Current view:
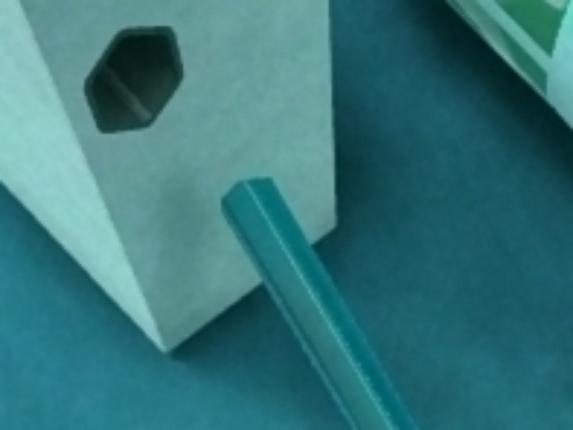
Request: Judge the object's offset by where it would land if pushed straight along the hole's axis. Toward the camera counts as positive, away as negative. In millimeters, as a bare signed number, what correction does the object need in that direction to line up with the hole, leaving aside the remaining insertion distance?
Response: 7.7

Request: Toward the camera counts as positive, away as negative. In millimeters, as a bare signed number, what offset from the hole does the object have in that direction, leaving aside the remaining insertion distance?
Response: -7.7

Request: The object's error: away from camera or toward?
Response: Away from the camera.

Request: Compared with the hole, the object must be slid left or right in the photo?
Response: Left

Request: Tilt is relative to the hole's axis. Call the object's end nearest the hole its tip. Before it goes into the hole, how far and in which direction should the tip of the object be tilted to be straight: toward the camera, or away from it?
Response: 6° away from the camera

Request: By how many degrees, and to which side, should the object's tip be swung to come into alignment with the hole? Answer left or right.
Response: 13 degrees, left

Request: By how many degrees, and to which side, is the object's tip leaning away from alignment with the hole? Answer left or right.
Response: 13 degrees, right

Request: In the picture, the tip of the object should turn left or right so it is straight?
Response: left
